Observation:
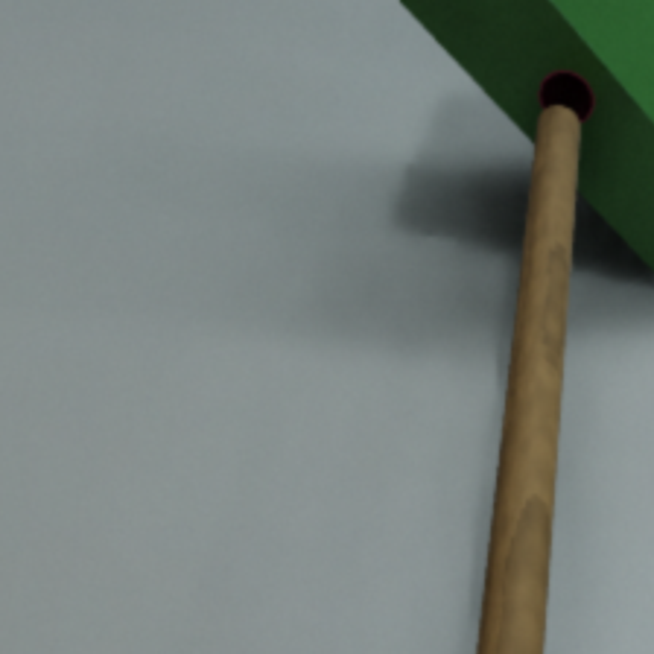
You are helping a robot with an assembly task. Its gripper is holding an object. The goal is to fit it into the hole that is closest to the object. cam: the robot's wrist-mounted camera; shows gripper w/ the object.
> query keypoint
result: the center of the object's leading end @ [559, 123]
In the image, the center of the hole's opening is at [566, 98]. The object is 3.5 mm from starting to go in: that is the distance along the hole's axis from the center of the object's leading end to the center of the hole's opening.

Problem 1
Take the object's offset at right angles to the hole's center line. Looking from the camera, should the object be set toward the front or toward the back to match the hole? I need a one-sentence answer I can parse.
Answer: It should be set toward the front.

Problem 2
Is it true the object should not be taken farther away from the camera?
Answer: Yes

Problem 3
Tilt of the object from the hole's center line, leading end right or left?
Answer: Left

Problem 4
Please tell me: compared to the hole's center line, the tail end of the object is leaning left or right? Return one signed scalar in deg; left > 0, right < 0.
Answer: -6

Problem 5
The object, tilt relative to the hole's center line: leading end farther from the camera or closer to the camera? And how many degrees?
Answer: Farther, 5 deg

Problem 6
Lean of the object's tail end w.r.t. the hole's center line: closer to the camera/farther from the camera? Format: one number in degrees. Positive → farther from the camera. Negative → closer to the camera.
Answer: -5
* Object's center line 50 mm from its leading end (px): [543, 290]
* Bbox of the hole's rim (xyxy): [540, 72, 592, 123]
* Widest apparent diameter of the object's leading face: 44 px
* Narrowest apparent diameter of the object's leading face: 41 px
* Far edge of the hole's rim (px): [559, 121]
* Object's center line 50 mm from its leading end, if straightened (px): [505, 300]
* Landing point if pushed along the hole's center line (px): [562, 112]
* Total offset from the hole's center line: 2.9 mm
